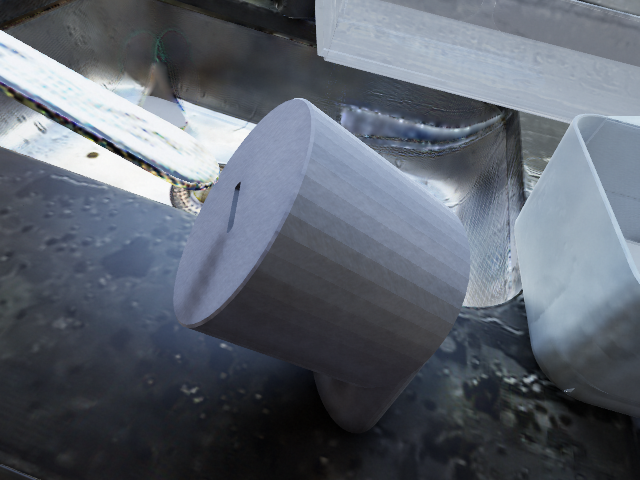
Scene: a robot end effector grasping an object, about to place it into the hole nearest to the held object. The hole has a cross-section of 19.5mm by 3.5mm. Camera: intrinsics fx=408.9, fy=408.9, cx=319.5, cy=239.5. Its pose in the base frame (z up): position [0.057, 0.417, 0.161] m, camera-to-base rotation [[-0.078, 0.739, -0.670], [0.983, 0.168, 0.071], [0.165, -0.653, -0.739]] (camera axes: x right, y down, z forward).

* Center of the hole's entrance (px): (234, 206)
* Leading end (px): (218, 179)
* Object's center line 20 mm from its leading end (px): (144, 138)
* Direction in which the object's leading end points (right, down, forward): [0.80, 0.44, 0.41]
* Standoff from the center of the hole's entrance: 7.8 mm
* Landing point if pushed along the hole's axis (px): (243, 193)
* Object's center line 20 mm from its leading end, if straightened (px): (144, 138)

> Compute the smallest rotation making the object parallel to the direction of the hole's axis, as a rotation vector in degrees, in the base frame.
[-4, 2, 3]

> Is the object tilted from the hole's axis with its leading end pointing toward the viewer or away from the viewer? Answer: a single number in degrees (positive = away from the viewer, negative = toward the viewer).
-5

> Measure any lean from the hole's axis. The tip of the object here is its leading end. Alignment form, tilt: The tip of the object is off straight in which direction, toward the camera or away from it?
The tip is off straight by 5° toward the camera.

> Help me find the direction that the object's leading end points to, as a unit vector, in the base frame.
[-0.01, 0.89, -0.46]

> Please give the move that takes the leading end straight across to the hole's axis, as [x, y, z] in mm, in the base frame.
[1.3, -2.3, -4.1]

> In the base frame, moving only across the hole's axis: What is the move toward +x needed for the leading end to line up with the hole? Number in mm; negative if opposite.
1.3

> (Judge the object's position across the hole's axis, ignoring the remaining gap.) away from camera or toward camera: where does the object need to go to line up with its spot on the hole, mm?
away from camera, 2.3 mm
